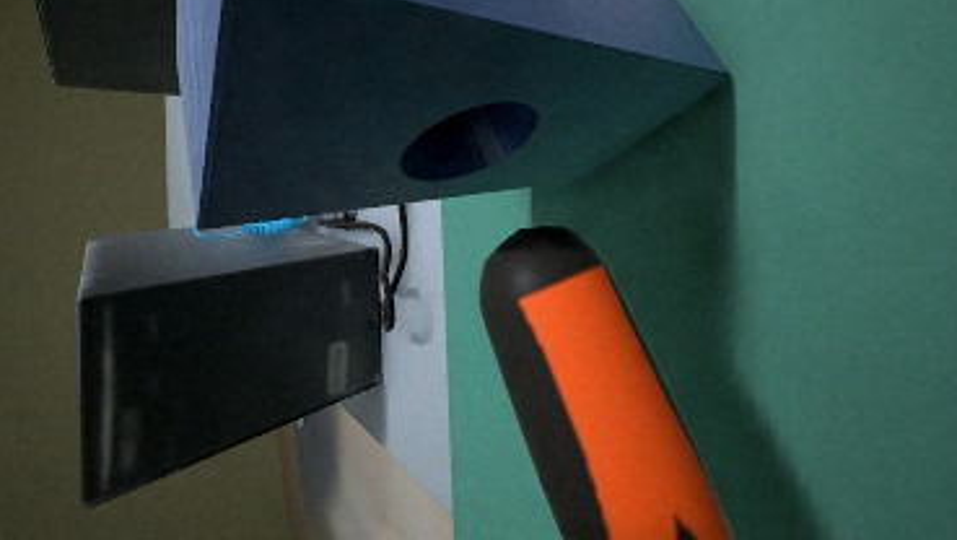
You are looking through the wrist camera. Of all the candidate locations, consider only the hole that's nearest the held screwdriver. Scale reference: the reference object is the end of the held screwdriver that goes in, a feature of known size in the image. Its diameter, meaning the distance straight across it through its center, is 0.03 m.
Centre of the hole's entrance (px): (471, 146)
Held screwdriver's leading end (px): (518, 229)
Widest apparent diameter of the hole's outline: 147 px
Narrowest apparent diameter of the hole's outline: 61 px
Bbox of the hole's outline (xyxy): [400, 101, 537, 181]
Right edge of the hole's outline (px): (538, 118)
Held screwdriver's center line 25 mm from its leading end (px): (565, 339)
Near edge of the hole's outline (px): (456, 113)
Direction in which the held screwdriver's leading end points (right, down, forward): [-0.37, -0.88, 0.30]
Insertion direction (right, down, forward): [-0.36, -0.86, 0.35]
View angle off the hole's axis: 66 deg
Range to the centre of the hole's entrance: 10.1 cm
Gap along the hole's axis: 23 mm
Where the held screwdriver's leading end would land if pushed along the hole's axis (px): (482, 142)
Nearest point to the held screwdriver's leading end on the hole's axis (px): (507, 233)
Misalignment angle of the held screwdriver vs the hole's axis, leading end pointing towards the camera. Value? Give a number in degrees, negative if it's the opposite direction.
3
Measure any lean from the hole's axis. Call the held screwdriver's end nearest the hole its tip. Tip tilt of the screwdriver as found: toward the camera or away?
As found, the tip is tilted 3° toward the camera.
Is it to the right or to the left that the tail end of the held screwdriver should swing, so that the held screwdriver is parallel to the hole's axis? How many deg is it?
0 deg
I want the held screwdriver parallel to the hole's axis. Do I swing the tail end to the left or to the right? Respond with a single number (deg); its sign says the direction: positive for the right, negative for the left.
0
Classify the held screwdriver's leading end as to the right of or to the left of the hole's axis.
Right
